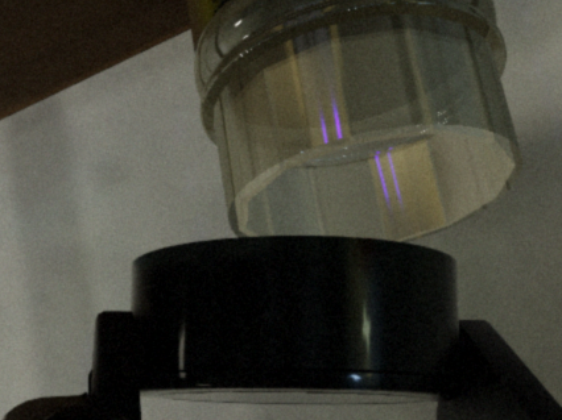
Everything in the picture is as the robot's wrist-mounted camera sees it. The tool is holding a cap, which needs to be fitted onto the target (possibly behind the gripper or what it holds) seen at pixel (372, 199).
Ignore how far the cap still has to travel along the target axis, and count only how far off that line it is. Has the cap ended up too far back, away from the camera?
No

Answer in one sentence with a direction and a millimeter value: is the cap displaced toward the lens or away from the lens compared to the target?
It is displaced 4.2 mm toward the lens.

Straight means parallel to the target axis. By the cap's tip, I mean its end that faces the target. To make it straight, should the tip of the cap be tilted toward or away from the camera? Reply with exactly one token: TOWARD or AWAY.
AWAY

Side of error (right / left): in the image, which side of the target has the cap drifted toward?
Left

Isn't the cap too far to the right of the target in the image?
No

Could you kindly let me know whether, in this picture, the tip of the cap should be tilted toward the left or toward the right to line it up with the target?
The tip should be tilted toward the left.

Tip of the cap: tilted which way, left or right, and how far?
10° to the right
